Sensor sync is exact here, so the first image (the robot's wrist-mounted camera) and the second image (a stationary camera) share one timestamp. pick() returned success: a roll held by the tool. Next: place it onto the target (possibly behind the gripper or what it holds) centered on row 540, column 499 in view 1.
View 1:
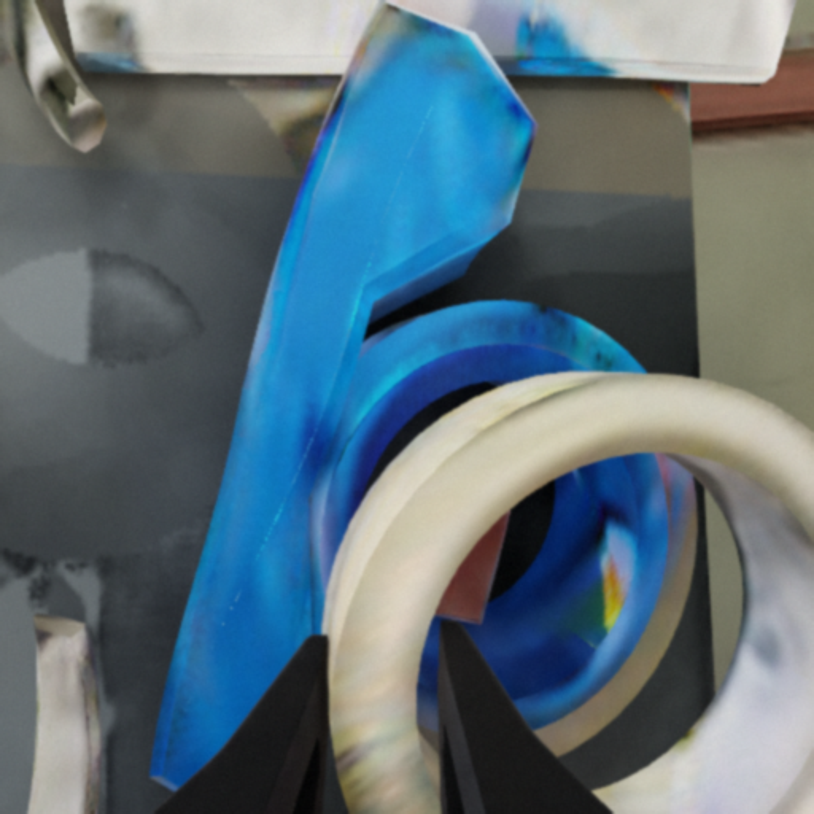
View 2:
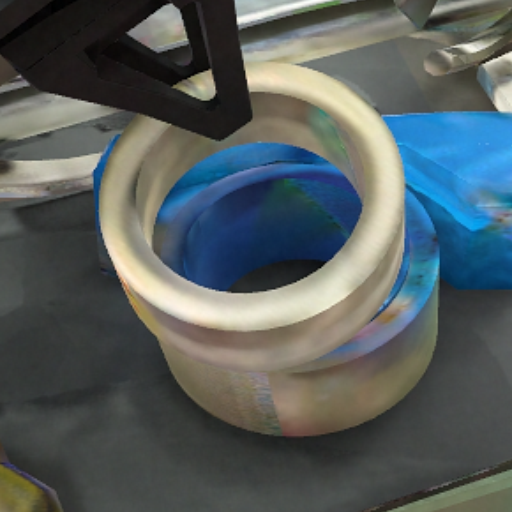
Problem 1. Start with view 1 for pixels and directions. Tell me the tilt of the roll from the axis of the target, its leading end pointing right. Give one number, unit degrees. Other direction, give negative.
-5

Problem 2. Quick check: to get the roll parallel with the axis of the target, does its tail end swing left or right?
Left

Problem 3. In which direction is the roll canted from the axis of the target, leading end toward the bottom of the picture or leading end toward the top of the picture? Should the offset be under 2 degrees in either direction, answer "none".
Up

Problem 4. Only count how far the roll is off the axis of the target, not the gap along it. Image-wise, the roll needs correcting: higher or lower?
Higher

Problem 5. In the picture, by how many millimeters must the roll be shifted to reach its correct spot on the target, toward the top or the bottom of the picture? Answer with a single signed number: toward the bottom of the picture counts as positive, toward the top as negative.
-11.1 mm

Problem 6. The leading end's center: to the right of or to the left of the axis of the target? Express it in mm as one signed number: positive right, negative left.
8.8

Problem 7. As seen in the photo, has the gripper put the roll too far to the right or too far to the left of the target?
It has put it too far to the right.

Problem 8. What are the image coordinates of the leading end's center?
(578, 619)

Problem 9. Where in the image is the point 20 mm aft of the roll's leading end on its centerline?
(636, 665)

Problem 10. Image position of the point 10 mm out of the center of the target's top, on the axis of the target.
(513, 549)

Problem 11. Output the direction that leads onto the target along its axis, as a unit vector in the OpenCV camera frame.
[-0.15, 0.00, 0.99]

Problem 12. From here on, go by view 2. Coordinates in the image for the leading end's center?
(258, 234)

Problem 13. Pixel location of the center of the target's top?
(284, 248)

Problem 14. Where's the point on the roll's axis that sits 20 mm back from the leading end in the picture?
(251, 201)

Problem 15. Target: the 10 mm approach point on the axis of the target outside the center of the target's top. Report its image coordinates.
(283, 231)

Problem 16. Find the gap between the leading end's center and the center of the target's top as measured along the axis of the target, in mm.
23.5 mm

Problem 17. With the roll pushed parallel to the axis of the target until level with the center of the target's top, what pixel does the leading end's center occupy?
(262, 275)

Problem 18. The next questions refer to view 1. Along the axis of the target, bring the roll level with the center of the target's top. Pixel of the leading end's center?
(537, 588)

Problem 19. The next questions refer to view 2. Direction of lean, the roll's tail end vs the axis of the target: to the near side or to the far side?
Near side
